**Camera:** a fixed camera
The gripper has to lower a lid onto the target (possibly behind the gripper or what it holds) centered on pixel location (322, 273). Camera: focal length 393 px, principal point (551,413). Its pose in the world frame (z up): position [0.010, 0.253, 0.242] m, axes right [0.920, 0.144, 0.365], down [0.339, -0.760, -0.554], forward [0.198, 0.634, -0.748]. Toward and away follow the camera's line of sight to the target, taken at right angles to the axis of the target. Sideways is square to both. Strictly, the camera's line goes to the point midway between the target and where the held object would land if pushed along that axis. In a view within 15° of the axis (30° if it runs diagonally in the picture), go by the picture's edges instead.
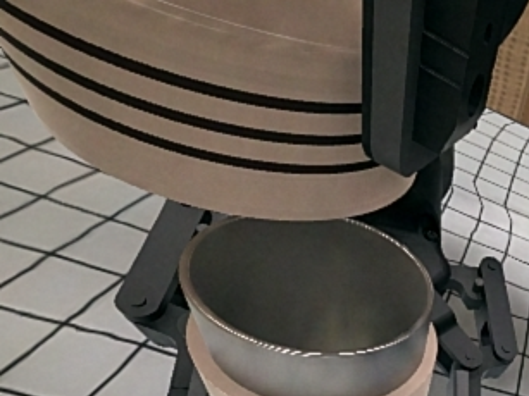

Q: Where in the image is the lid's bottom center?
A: (258,122)
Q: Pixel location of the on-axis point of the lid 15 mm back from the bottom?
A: (239,31)
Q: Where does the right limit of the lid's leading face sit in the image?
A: (414,151)
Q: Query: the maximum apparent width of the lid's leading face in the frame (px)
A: 396 px
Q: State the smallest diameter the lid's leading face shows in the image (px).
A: 165 px
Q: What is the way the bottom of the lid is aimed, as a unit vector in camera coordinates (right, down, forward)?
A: [-0.36, 0.52, 0.78]
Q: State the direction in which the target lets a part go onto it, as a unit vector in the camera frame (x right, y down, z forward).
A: [-0.37, 0.55, 0.75]
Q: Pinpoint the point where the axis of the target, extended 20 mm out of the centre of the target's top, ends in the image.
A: (316,197)
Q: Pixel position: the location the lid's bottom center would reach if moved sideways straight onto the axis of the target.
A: (313,170)
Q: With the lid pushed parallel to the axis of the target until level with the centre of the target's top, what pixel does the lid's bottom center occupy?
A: (277,233)
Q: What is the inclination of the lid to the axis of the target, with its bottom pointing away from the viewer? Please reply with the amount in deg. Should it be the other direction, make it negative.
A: +2.2
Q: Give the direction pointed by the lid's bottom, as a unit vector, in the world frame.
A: [0.00, 0.05, -1.00]
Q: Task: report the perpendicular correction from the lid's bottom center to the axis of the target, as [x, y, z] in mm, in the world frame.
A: [15.3, -8.0, 0.0]
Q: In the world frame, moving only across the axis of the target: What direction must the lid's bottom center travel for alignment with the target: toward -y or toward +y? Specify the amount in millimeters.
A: -y, 8.0 mm
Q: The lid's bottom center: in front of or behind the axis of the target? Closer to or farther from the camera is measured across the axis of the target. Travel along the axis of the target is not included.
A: Behind
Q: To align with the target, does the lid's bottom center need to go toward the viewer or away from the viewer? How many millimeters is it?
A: Toward, 14.9 mm
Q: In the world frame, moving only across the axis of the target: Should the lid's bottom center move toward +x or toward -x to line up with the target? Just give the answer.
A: +x
